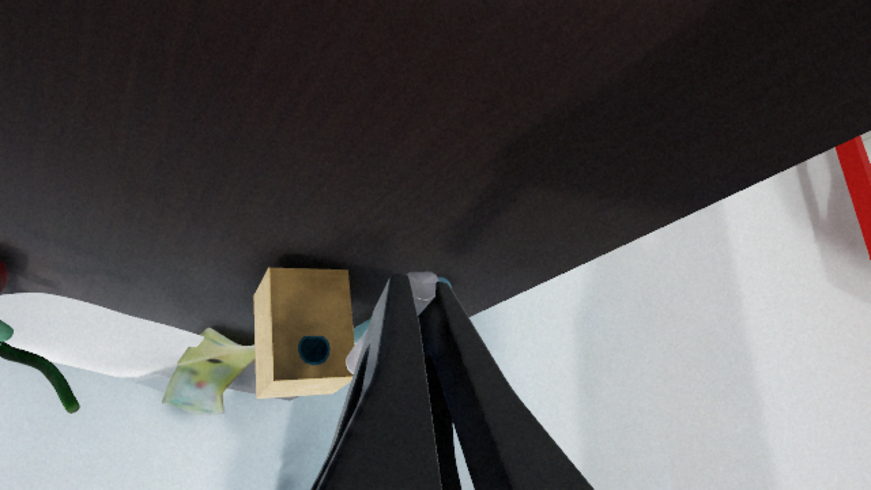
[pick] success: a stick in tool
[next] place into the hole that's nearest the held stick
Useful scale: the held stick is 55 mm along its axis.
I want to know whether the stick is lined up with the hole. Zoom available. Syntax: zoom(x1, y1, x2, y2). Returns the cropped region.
zoom(260, 300, 410, 450)
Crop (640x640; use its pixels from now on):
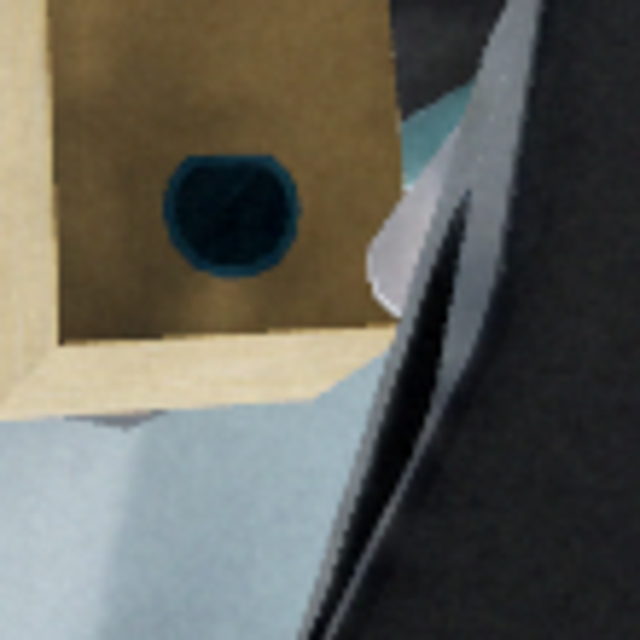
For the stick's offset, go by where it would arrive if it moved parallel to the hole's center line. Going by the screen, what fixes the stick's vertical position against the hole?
Bring it higher
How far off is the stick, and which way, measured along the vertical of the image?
8.9 mm toward the bottom
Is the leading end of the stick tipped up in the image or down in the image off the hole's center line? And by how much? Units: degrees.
Unclear from this view: probably between 29 degrees up and 8 degrees down. A closer look or another angle would help.
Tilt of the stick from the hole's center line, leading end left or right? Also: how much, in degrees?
Can't tell exactly from this view: probably between 22 degrees left and 15 degrees right. A closer look or another angle would help.
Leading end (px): (424, 266)
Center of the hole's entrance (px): (232, 209)
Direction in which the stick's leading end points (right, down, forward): [-0.34, 0.46, 0.82]
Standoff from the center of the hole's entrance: 22.9 mm
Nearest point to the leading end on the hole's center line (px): (321, 123)
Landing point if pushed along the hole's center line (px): (324, 338)
